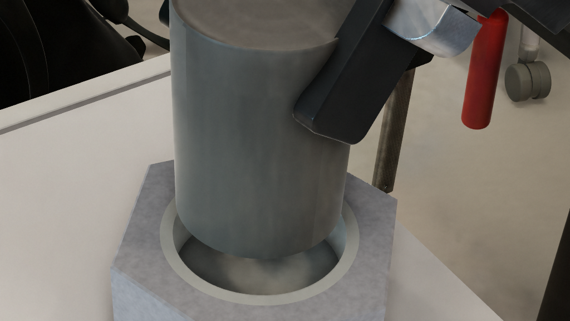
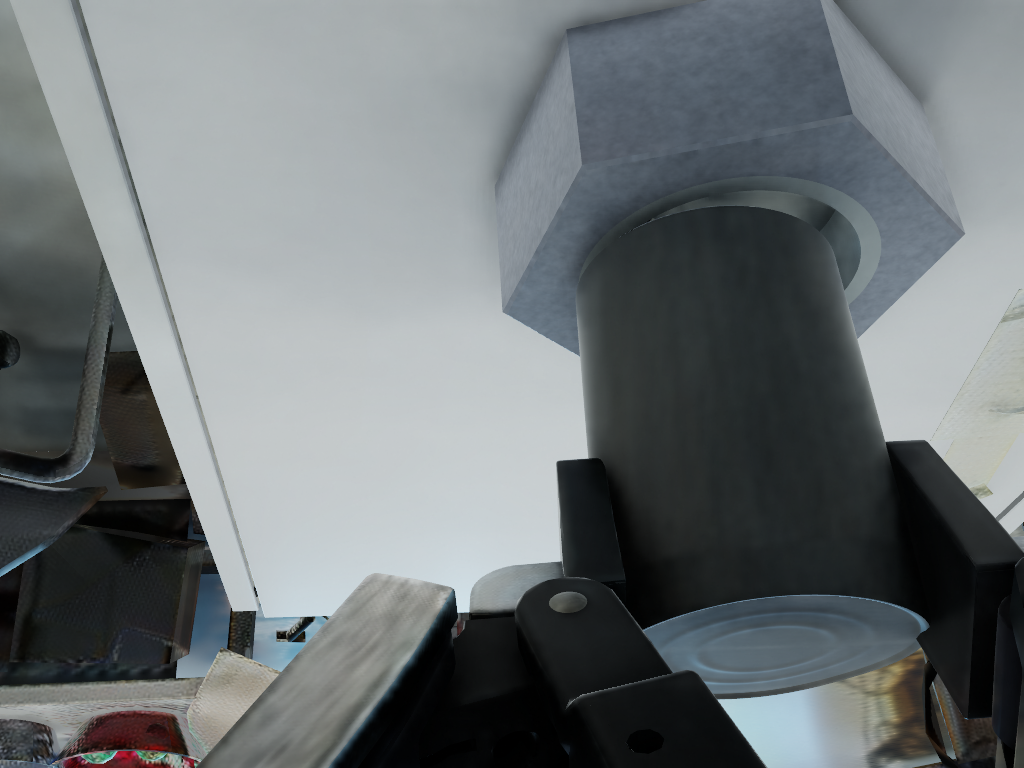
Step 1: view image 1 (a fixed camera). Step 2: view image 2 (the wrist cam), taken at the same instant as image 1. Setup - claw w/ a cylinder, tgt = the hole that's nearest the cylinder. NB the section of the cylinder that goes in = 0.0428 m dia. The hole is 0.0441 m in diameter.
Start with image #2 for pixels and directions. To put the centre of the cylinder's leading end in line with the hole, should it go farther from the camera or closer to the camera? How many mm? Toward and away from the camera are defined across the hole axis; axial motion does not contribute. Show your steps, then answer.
Image #2: leading end at (703, 285), hole at (727, 277)
Image #1: leading end at (258, 202), hole at (260, 230)
Let g be the gap along the axis, d the offset away from image #2's camera, and s the offset to the right in image #2
s ≈ -4.1 mm
In image #2 it looks 0.6 mm out along the axis: 0.82 g + 0.57 d + 0.01 s = 0.6
In image #1 it looks 7.2 mm out along the axis: 0.71 g - 0.57 d - 0.4 s = 7.2
Solving: g = 4.1 mm, d = -4.7 mm
=> Farther, 4.7 mm
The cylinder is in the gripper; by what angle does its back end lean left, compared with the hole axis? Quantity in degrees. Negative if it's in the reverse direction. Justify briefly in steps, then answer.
Leading end at (703, 285)
50 mm back along its center line: (752, 570)
If it were straight, that would be at (753, 571)
The difference has a component of 0.6 px left
At about 7.16 px/mm, that's 0.6 / 7.16 = 0.1 mm
Its back end leans asin(0.1 / 50) = 0° that way
=> 0
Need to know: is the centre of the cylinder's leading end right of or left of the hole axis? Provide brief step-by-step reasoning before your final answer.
Leading end at (703, 285), hole at (727, 277)
Gap along the axis ≈ 4.0 mm
Pushed straight in, it lands at (700, 266)
Its miss has a component of 24.8 px left
Scale that way ≈ 6.07 px/mm
Offset = 24.8 / 6.07 = 4.1 mm
=> Left
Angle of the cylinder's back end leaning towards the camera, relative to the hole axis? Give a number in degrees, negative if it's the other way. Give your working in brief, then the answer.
If it were straight, the cylinder would be seen about 55° from end-on
It's seen about 55° from end-on
Its back end leans 55 - 55 = 0°
=> 0
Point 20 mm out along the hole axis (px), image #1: (263, 171)
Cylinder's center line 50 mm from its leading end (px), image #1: (267, 39)
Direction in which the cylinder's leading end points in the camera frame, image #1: [-0.05, 0.76, 0.65]
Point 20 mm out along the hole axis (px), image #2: (746, 378)
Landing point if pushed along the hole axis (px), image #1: (258, 213)
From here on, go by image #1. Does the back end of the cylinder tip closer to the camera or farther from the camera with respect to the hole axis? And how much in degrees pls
0°
